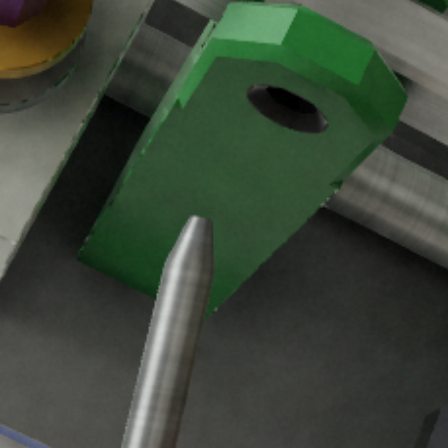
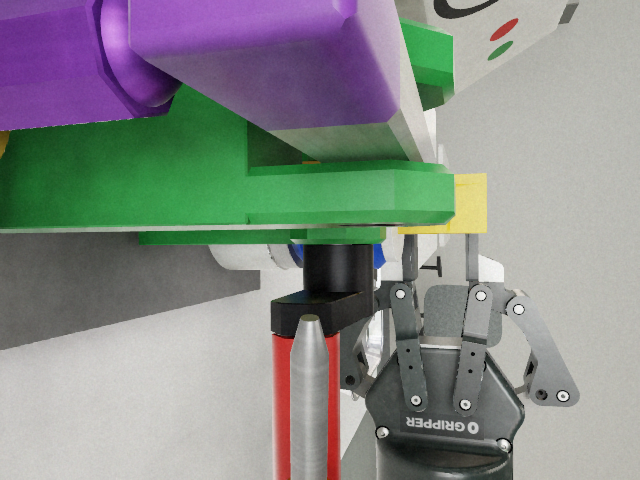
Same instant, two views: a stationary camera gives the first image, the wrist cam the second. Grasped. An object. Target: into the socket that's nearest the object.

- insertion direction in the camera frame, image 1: [0.34, -0.80, 0.50]
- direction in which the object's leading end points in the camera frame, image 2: [0.01, -0.97, -0.25]
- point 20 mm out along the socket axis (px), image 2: x=373, y=358
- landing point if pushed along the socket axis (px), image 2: x=309, y=225
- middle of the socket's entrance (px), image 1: x=287, y=109
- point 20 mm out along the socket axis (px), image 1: x=215, y=255
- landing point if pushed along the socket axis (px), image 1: x=249, y=122
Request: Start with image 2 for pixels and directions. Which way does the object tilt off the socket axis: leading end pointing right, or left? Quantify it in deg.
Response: 1.5° right
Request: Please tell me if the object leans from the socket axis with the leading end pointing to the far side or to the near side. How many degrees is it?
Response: 14.9° to the near side
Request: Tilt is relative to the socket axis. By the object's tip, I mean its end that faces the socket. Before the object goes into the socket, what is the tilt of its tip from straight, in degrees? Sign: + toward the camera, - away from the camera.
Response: +14.9°
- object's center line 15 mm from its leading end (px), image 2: x=309, y=405
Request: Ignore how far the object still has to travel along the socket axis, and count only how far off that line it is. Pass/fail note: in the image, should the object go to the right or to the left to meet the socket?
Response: To the right
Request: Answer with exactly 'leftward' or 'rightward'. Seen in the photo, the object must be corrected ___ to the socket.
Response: rightward
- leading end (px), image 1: x=201, y=219
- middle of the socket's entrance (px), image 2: x=372, y=225
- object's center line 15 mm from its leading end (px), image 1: x=172, y=344
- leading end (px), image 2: x=309, y=317
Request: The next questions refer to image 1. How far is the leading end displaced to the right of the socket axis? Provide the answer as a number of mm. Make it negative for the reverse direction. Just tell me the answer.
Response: -3
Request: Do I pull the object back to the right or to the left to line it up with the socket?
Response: right
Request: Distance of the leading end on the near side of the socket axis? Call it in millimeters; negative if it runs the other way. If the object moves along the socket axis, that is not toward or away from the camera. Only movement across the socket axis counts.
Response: -9
